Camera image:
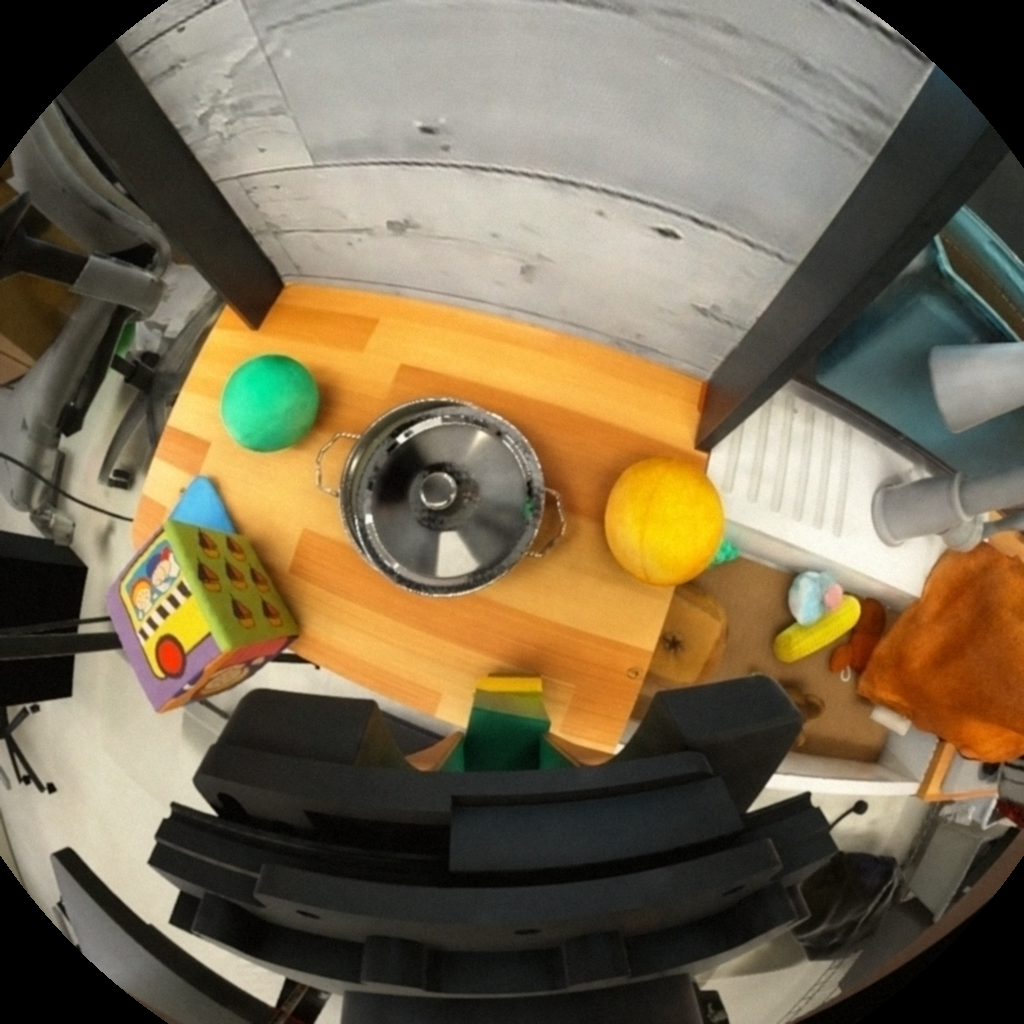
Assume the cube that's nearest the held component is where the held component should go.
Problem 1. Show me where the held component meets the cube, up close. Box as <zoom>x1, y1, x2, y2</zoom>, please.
<zoom>420, 630, 570, 780</zoom>
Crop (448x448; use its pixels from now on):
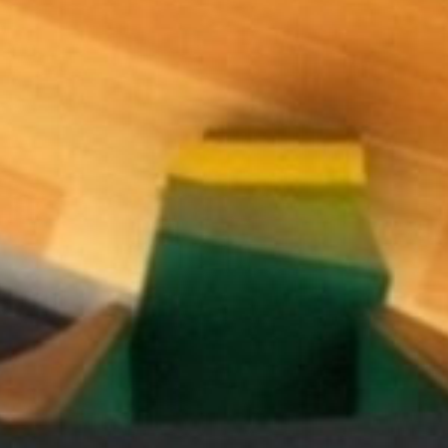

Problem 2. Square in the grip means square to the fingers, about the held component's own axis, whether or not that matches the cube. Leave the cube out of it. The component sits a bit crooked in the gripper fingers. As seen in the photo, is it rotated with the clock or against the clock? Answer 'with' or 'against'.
with

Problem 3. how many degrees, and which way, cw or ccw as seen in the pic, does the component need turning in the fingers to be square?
13° ccw

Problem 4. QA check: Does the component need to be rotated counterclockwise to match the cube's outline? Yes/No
Yes

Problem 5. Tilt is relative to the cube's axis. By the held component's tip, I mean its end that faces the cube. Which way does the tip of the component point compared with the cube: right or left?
Left

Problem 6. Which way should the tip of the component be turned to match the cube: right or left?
Right

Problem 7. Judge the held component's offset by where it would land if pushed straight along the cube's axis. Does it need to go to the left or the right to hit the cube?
right
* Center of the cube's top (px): [259, 280]
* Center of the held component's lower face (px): [245, 285]
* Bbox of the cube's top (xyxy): [154, 180, 365, 372]
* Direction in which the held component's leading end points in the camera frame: [-0.04, 0.17, 0.99]
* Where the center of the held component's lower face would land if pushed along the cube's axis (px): [246, 281]
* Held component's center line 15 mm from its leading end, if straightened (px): [237, 321]
